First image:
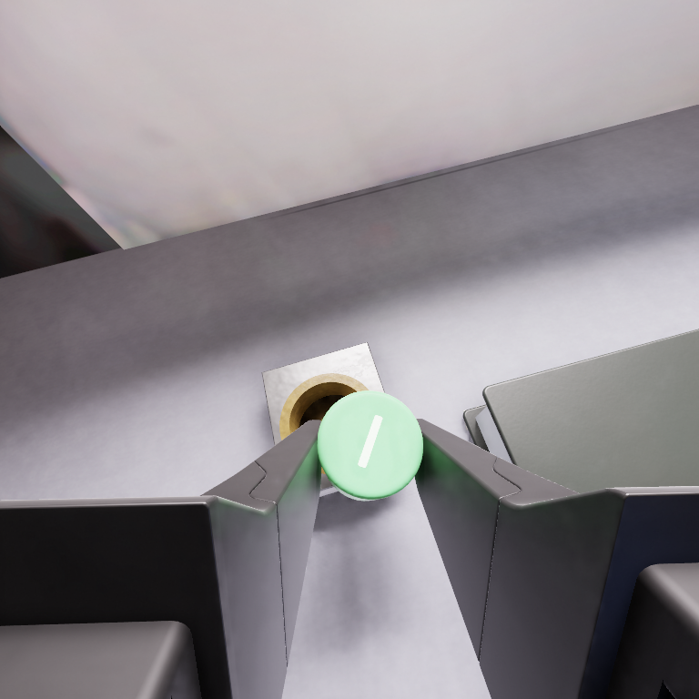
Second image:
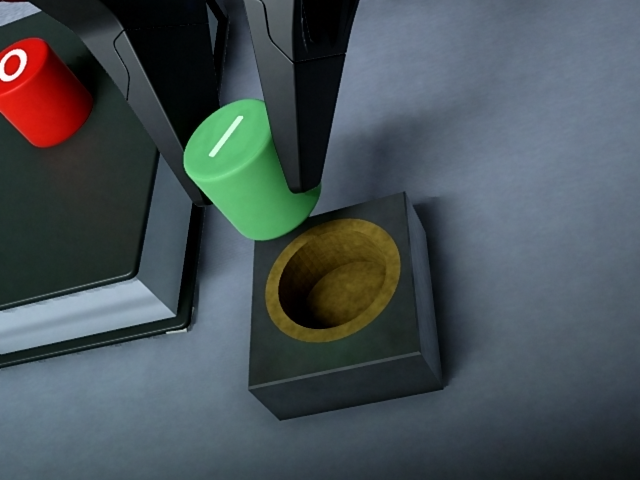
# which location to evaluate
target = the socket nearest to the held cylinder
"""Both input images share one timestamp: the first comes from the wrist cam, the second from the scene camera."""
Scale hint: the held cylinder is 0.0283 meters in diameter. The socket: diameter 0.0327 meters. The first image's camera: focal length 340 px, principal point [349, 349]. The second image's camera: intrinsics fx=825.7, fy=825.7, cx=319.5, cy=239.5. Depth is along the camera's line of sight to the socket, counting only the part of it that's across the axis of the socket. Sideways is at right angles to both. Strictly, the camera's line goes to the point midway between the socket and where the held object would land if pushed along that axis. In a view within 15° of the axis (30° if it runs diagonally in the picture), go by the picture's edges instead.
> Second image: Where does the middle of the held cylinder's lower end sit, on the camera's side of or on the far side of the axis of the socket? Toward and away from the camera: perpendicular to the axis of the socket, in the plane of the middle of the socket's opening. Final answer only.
far side
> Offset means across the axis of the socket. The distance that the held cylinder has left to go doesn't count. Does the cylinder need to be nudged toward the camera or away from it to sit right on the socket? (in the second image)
Toward it
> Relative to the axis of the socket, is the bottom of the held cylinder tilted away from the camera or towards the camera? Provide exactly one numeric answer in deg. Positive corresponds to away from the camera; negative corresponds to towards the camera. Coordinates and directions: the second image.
-4.7
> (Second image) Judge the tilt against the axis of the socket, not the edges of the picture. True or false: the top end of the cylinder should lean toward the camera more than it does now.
True
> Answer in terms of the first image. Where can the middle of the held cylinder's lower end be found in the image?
[364, 455]
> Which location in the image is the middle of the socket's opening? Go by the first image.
[329, 420]
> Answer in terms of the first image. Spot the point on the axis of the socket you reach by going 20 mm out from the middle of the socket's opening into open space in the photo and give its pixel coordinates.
[321, 406]
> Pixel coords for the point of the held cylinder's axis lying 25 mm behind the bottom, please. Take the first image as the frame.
[369, 442]
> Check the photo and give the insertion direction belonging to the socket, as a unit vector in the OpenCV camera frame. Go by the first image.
[0.08, 0.44, 0.90]
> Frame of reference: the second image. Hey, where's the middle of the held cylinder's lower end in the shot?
[279, 201]
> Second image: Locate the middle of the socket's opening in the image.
[331, 277]
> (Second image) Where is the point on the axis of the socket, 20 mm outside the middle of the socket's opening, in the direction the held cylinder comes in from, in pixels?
[303, 237]
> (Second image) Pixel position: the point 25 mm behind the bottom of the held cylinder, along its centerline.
[233, 144]
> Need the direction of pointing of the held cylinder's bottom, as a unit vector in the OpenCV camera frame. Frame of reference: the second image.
[0.46, 0.57, 0.68]
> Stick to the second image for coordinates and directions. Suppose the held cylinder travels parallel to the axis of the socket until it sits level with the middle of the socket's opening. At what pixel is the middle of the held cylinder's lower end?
[300, 231]
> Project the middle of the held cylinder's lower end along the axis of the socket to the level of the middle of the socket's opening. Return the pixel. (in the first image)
[365, 461]
